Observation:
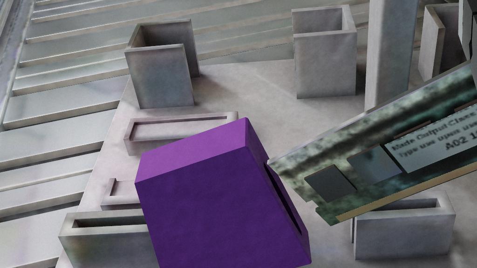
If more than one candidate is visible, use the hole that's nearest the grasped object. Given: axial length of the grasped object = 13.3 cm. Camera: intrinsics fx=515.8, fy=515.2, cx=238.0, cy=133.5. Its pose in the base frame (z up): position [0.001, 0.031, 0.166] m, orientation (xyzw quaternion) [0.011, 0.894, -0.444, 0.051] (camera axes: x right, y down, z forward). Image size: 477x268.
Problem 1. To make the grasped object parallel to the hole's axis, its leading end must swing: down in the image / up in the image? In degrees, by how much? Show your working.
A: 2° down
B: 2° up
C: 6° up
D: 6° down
Leading end at (300, 194)
50 mm back along its center line: (465, 122)
If it were straight, that would be at (475, 142)
The difference has a component of 20.5 px up in the image
At about 3.92 px/mm, that's 20.5 / 3.92 = 5.2 mm
Its tail end leans asin(5.2 / 50) = 6° that way, so its leading end points down in the image
Answer: C
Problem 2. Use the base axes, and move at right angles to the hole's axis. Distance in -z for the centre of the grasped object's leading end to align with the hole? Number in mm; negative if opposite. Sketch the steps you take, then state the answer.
Move down in the image ≈ 0.4 mm, along [-0.23, 0.68, -0.69]
Move away from the camera ≈ 7.7 mm, along [-0.21, -0.73, -0.65]
z: 0.4 × -0.69 + 7.7 × -0.65 = -5.3 mm
Answer: 5.3
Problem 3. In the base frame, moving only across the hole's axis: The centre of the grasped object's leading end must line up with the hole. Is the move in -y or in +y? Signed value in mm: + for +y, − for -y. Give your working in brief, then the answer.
Move down in the image ≈ 0.4 mm, along [-0.23, 0.68, -0.69]
Move away from the camera ≈ 7.7 mm, along [-0.21, -0.73, -0.65]
y: 0.4 × 0.68 + 7.7 × -0.73 = -5.3 mm
Answer: -5.3
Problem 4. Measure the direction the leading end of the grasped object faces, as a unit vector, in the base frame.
[0.81, -0.14, -0.56]
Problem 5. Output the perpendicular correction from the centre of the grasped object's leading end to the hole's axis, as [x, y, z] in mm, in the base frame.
[-1.7, -5.4, -5.3]
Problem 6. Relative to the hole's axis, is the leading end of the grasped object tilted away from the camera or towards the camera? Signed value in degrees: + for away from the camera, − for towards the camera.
18
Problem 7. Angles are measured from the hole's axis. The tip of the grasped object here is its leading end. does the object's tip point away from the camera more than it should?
yes
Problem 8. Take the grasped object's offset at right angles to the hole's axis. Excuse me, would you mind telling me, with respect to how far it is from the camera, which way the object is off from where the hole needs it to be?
Too near the camera
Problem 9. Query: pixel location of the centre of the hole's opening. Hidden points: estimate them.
(283, 200)
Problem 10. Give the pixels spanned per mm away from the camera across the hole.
0.7
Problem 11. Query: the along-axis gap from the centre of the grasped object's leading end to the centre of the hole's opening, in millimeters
7.0
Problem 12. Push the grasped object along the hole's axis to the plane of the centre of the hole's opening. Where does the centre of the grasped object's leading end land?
(278, 201)
